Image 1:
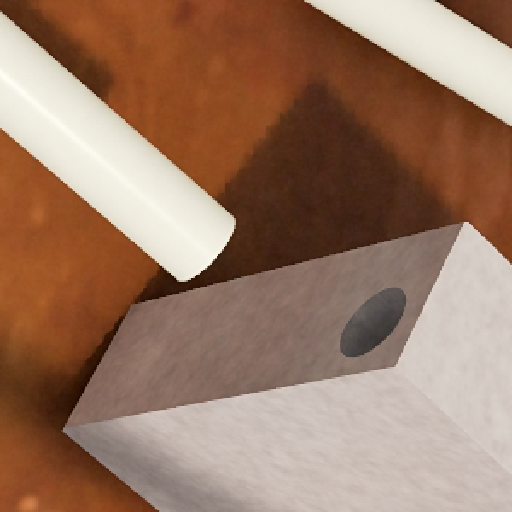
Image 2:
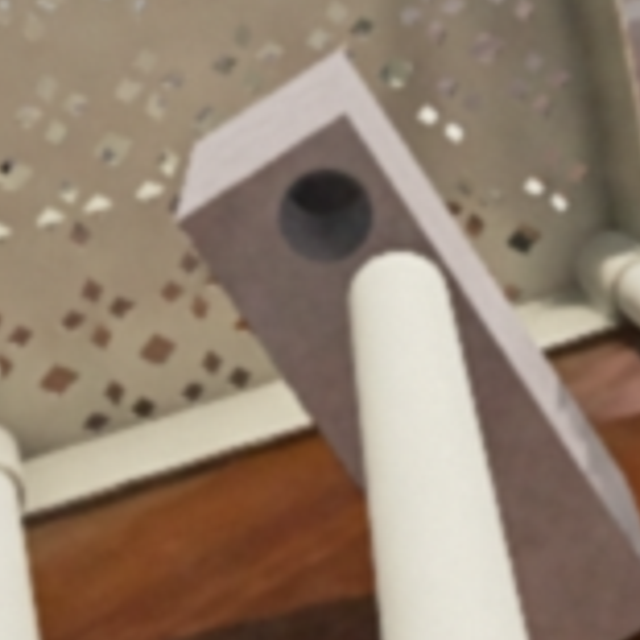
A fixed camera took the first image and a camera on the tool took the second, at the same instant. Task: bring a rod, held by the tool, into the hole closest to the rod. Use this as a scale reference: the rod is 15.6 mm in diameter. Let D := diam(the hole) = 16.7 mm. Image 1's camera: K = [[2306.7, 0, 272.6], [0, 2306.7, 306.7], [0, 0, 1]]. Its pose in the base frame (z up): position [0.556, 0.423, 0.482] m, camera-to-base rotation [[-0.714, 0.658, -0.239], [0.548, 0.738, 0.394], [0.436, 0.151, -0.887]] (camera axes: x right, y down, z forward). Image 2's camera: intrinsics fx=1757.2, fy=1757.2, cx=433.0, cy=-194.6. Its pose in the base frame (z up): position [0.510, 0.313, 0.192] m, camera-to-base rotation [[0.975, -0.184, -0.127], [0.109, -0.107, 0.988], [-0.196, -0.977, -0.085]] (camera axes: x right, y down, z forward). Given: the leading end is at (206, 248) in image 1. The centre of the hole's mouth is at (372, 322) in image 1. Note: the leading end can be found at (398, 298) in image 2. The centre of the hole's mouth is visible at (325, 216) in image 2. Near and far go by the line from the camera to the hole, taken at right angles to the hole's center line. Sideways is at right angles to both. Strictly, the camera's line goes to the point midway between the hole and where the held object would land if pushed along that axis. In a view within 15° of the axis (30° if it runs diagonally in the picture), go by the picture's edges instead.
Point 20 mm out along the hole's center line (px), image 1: (303, 257)
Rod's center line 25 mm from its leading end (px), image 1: (108, 163)
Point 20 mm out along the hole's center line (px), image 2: (326, 253)
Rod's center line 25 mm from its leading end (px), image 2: (410, 373)
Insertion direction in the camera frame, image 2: [-0.07, -0.07, 1.00]
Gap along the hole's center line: 34.7 mm
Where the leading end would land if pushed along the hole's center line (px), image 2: (388, 229)
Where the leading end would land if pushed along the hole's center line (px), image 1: (328, 360)

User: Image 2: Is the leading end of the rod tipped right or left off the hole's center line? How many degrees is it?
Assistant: 1° left

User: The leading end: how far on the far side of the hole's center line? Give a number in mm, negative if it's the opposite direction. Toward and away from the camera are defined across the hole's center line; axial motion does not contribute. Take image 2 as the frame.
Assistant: 3.5

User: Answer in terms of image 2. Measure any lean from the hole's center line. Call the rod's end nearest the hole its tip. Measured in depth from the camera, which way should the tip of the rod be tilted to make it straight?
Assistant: Away from the camera

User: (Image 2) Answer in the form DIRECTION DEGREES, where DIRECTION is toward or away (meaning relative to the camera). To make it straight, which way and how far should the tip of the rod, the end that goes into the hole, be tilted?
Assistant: away 5

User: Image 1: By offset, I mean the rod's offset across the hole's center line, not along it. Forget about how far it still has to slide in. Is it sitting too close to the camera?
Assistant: No

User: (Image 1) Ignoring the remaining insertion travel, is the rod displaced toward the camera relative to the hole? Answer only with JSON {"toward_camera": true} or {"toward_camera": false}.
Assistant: {"toward_camera": false}
